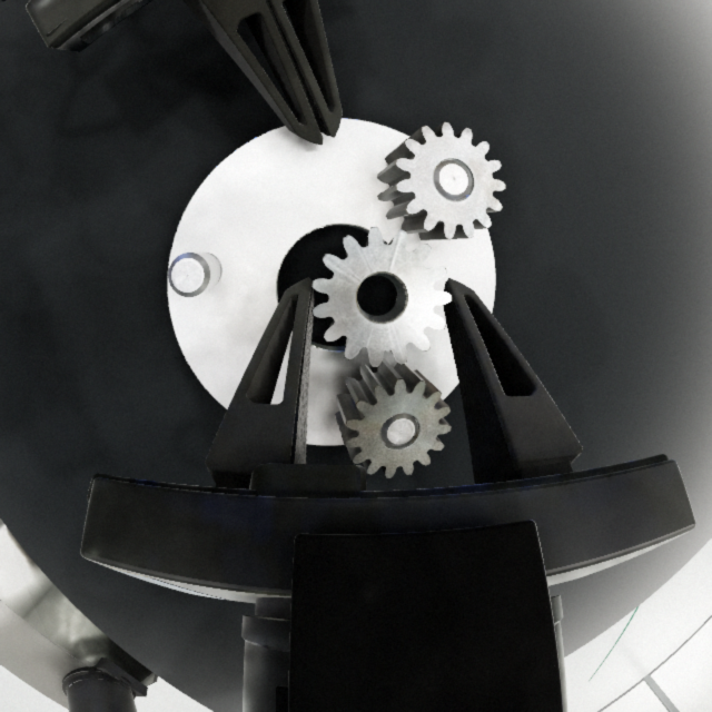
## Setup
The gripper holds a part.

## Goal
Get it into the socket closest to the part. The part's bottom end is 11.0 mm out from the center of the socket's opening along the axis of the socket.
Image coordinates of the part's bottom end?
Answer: (376, 295)

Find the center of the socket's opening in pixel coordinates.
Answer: (341, 288)

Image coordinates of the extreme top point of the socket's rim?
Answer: (341, 223)

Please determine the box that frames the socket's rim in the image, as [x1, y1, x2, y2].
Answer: [277, 223, 403, 350]

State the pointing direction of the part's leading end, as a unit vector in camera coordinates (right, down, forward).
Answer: [0.00, -0.19, 0.98]

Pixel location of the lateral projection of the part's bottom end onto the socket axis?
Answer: (346, 291)

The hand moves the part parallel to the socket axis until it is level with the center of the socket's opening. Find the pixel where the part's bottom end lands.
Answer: (370, 292)

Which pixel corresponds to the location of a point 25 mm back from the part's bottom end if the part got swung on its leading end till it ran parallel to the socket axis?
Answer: (397, 305)

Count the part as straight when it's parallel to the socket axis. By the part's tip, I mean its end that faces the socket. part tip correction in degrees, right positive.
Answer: -11

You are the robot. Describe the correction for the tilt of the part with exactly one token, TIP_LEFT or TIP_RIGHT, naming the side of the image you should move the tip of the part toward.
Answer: TIP_LEFT

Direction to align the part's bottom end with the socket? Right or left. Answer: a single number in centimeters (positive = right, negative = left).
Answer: -1.13

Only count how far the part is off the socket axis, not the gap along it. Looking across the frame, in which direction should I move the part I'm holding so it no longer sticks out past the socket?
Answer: To the left.

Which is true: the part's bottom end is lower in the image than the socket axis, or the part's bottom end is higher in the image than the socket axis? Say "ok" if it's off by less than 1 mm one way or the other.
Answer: lower

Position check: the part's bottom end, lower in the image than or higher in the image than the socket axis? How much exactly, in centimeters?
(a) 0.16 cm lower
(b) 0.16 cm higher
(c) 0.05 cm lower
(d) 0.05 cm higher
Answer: a

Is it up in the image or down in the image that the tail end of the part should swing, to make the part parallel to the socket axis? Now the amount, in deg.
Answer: down, 6 degrees

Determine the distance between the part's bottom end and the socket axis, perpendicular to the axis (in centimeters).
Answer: 1.14 cm
